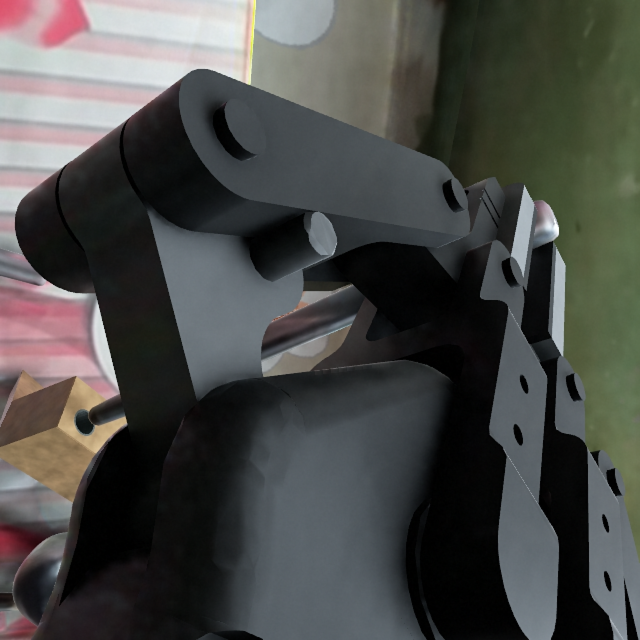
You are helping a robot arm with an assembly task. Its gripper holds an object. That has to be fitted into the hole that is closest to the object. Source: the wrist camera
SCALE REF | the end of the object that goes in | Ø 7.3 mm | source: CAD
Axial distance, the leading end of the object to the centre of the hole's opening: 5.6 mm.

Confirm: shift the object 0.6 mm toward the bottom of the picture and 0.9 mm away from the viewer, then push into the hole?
No. Swing the object's rear end 3° toward the bottom of the picture and 6° away from the viewer, pivoting on its leading end. Then make that move, and guide it straight in.

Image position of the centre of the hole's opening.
(84, 422)

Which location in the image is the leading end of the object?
(94, 417)

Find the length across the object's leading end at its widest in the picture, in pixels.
20 px

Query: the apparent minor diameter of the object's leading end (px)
16 px

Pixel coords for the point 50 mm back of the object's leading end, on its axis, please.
(203, 369)

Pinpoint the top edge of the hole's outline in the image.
(80, 411)

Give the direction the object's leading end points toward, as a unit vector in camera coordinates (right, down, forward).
[-0.81, 0.35, 0.47]

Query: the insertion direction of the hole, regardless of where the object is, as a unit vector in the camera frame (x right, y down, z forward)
[-0.87, 0.32, 0.38]

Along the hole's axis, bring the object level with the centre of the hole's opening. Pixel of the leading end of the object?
(82, 421)
